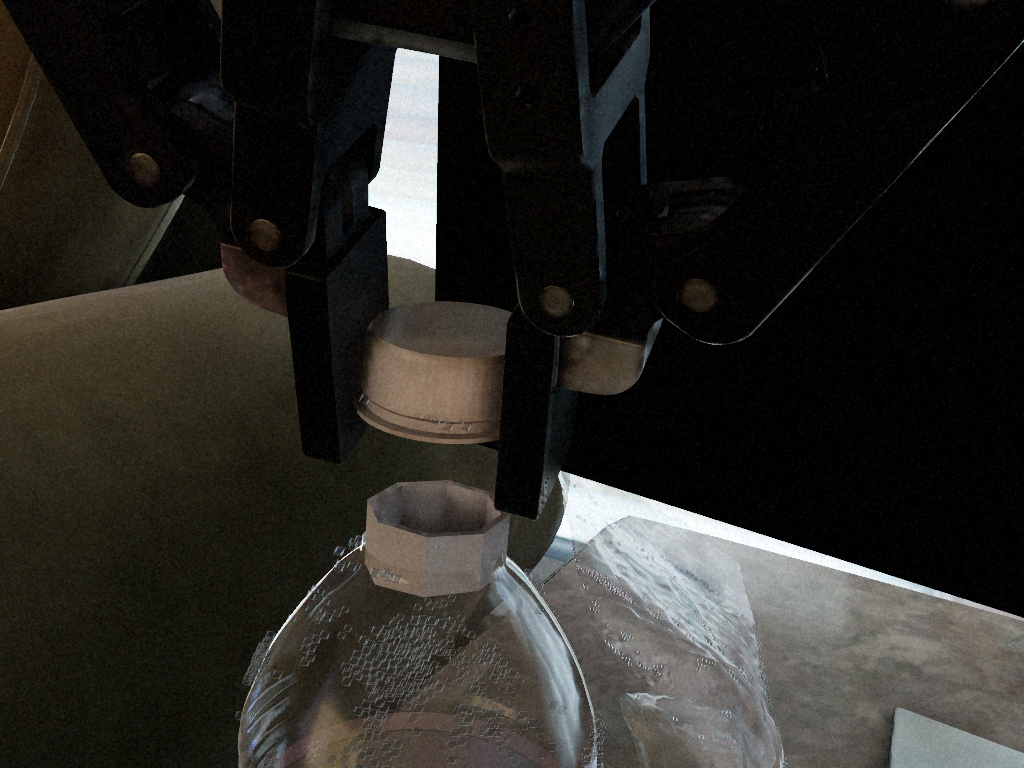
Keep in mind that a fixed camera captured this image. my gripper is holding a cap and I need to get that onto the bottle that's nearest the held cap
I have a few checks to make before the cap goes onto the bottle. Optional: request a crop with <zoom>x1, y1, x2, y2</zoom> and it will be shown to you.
<zoom>230, 240, 590, 600</zoom>
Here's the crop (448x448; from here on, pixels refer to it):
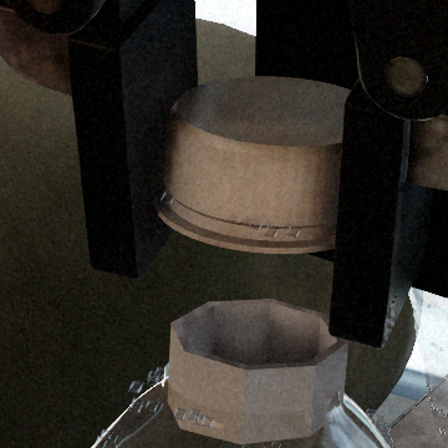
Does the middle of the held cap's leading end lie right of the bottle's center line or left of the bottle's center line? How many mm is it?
0.3 mm right
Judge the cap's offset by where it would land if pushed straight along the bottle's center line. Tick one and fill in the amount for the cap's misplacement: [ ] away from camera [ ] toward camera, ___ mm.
Toward camera, 5.1 mm
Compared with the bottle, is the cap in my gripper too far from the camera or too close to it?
It's too close to the camera.
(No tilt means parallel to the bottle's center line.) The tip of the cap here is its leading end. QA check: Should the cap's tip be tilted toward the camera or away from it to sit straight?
The tip should be tilted 5° toward the camera.
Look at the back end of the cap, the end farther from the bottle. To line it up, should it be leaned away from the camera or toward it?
Away
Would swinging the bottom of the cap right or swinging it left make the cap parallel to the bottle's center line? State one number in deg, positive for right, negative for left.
0
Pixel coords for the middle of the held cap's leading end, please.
[270, 207]
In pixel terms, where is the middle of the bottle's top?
[259, 332]
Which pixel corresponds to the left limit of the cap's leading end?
[154, 200]
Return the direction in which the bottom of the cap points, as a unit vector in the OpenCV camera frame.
[-0.08, 0.92, 0.38]
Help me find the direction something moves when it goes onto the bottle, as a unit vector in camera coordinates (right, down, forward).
[-0.08, 0.95, 0.30]
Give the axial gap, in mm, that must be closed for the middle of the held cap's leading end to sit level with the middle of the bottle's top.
20.2 mm
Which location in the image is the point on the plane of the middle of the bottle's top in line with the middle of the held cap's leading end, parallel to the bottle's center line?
[260, 347]
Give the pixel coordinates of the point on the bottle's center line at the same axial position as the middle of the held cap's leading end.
[268, 195]
